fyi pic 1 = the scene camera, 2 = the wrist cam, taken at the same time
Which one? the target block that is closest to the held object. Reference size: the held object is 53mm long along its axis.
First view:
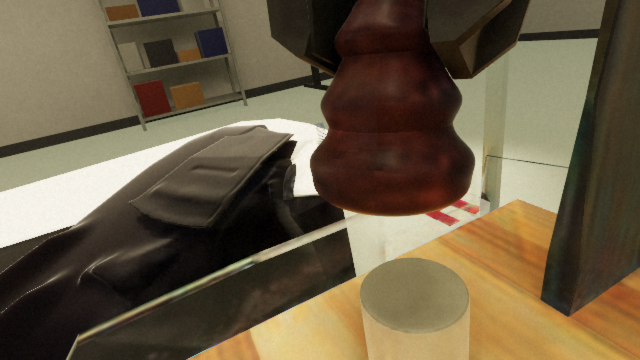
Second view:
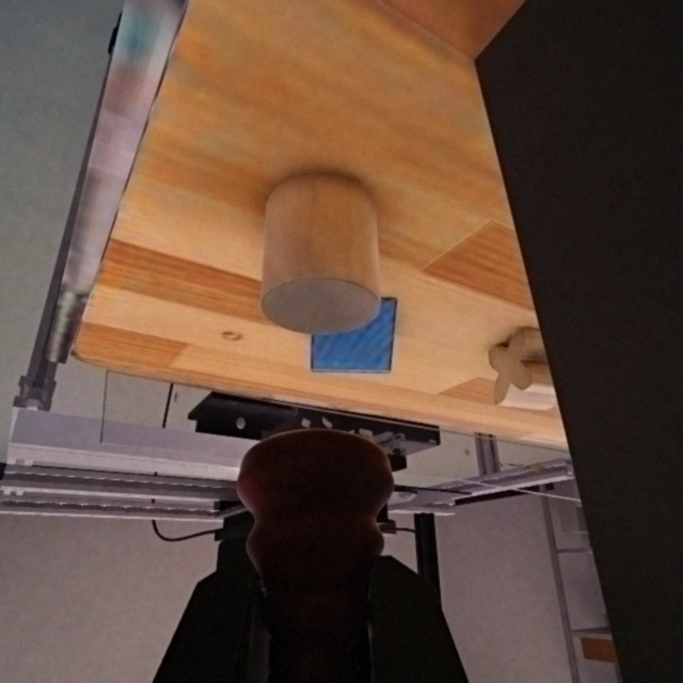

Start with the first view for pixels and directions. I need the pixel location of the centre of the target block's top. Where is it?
[412, 289]

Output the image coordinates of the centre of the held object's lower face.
[388, 194]

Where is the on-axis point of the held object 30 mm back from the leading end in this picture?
[388, 47]

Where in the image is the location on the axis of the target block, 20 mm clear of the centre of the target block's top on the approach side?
[407, 226]

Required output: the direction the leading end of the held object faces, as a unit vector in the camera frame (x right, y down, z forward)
[0.06, 0.96, 0.28]

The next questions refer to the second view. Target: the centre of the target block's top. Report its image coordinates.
[320, 310]

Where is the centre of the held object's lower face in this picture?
[316, 452]

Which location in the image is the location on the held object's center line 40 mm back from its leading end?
[315, 665]

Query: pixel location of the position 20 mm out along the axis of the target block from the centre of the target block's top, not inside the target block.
[320, 390]

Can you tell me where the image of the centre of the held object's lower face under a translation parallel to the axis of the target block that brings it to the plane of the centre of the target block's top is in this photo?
[316, 323]

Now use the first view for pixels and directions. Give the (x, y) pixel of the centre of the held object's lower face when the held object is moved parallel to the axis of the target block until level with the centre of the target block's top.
[398, 305]

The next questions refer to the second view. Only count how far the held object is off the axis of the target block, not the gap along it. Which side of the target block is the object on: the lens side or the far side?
the far side

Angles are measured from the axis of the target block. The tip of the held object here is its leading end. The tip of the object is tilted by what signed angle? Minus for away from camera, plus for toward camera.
-10°

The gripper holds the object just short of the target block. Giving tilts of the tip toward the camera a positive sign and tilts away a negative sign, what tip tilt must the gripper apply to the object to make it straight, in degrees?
+10°

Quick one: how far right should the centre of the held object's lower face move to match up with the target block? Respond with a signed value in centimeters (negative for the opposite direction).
0.09
